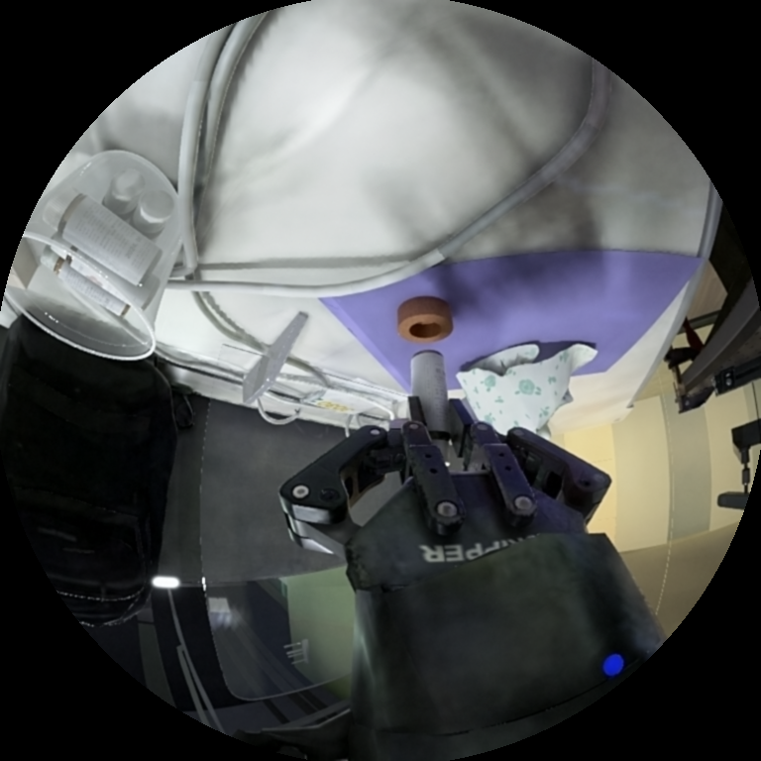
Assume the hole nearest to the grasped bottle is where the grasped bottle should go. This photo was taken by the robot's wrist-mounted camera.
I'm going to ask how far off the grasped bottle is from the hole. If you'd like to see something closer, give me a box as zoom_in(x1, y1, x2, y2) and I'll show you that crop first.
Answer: zoom_in(320, 280, 500, 460)
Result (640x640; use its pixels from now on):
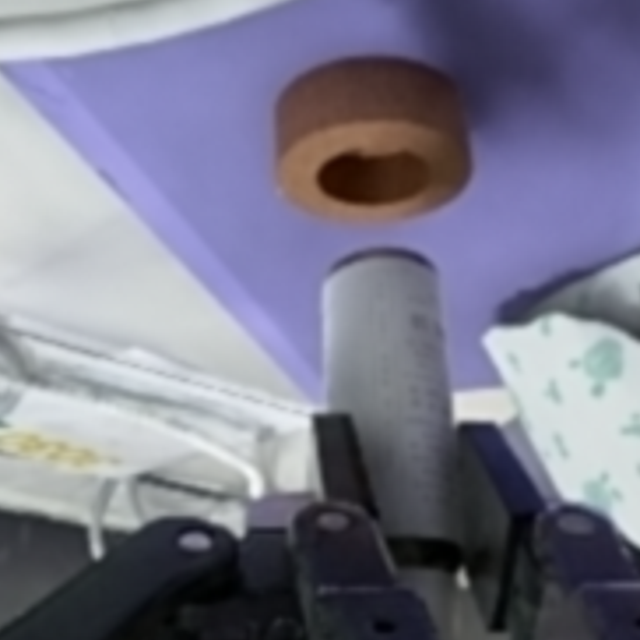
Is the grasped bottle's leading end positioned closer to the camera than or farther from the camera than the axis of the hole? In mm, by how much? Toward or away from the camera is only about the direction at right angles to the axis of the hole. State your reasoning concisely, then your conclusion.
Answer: Leading end at (381, 276), hole at (374, 177)
Gap along the axis ≈ 24.1 mm
Pushed straight in, it lands at (375, 173)
Its miss has a component of 4.8 px closer to the camera
Scale that way ≈ 2.39 px/mm
Offset = 4.8 / 2.39 = 2.0 mm
Final answer: 2.0 mm closer
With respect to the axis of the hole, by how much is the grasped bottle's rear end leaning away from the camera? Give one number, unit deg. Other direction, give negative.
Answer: -9
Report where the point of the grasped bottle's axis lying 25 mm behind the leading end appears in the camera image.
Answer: (388, 387)
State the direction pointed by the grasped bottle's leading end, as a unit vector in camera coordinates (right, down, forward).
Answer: [0.03, -0.88, 0.48]
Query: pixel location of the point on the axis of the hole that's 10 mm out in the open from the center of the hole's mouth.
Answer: (377, 219)
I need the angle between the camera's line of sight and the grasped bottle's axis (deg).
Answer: 56
